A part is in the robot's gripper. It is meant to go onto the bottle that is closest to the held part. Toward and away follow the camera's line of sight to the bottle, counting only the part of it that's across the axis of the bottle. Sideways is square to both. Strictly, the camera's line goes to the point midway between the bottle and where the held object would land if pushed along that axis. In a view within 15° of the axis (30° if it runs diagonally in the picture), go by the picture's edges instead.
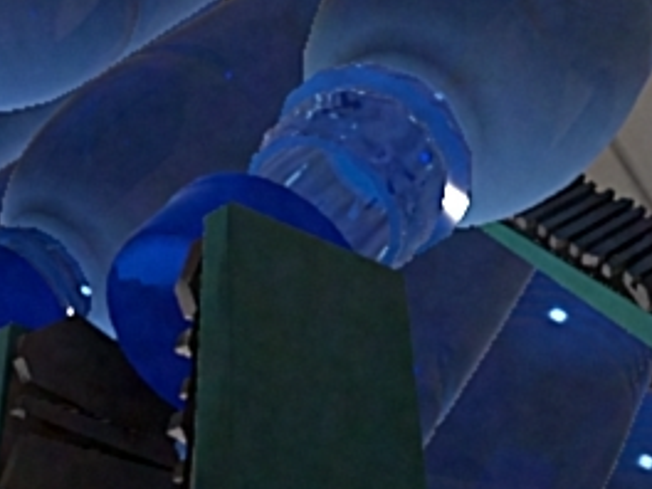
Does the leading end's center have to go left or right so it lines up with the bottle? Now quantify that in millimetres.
left, 0.6 mm
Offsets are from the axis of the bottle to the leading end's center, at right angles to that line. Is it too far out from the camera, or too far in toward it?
Too far in toward the camera, 3.5 mm.
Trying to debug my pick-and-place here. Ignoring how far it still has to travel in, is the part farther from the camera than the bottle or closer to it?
Closer
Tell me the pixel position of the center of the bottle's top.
(319, 214)
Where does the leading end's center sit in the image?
(261, 278)
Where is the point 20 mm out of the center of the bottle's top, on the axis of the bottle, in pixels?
(244, 288)
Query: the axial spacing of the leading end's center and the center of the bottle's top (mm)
20.2 mm
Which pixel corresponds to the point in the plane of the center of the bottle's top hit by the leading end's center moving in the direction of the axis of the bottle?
(336, 203)
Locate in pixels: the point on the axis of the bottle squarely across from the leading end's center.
(244, 289)
